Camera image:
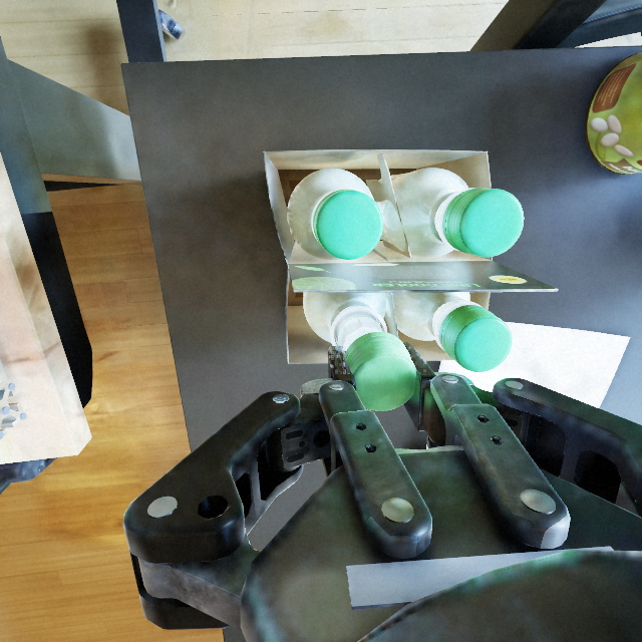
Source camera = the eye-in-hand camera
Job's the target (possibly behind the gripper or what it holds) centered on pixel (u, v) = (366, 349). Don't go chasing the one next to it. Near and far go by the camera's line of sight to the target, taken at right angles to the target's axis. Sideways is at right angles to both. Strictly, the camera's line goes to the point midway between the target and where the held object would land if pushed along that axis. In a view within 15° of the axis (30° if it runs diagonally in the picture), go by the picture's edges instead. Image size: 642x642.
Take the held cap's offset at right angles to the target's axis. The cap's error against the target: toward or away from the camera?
Away
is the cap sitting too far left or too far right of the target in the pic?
too far right
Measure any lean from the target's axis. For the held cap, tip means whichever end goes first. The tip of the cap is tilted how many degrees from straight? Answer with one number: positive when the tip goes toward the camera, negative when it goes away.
+6°
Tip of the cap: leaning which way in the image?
Right
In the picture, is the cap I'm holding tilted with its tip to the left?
No
